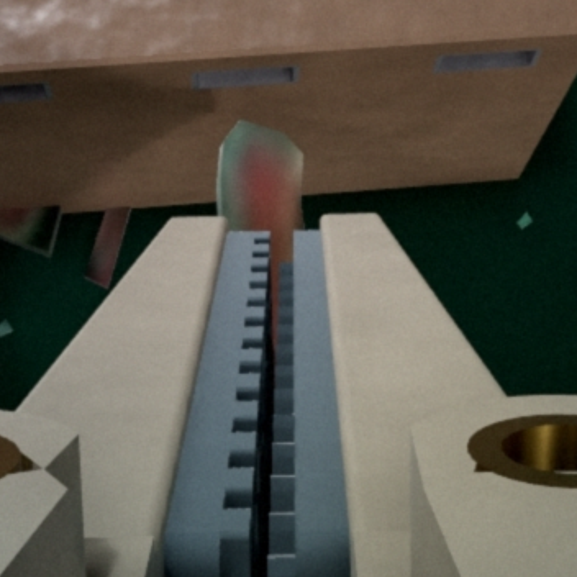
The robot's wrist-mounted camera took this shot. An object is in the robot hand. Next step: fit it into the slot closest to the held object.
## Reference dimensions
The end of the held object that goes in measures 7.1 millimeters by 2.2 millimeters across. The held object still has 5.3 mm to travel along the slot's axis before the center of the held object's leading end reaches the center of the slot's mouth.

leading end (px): [253, 124]
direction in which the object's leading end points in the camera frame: [-0.09, -0.97, 0.23]
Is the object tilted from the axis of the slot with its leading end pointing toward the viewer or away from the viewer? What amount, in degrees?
1 degree toward
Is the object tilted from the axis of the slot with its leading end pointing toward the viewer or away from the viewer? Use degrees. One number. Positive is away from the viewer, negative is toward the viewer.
-1
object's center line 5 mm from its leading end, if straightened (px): [259, 182]
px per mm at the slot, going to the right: 12.1
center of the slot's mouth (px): [245, 77]
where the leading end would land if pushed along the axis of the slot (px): [247, 63]
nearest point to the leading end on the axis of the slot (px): [251, 137]
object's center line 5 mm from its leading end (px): [258, 183]
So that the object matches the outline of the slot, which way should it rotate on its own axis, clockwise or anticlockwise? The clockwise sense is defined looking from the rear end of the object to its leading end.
anticlockwise
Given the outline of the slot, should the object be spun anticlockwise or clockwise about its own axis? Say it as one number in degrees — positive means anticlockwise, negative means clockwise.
9
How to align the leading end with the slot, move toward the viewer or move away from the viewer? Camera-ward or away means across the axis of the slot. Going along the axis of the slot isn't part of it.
away
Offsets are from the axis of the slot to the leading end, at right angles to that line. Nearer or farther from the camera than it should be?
nearer
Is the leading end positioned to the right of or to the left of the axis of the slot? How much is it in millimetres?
0.3 mm right
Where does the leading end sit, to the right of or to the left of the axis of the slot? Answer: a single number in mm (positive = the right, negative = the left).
0.3
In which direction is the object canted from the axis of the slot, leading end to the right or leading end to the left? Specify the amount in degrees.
1 degree right
